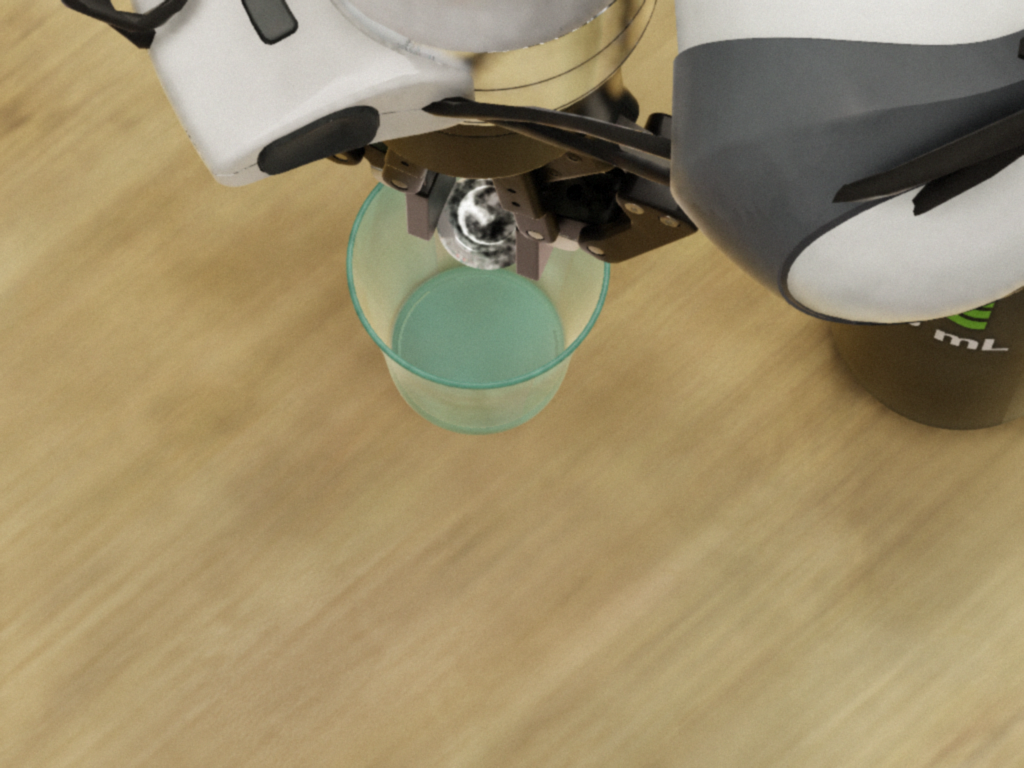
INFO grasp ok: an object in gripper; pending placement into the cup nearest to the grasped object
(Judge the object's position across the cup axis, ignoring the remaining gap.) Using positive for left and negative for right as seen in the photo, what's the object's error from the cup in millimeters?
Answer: -3.1 mm
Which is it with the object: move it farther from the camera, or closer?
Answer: Move it closer to the camera, 10.4 mm.
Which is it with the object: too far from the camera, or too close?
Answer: Too far from the camera, 10.4 mm.
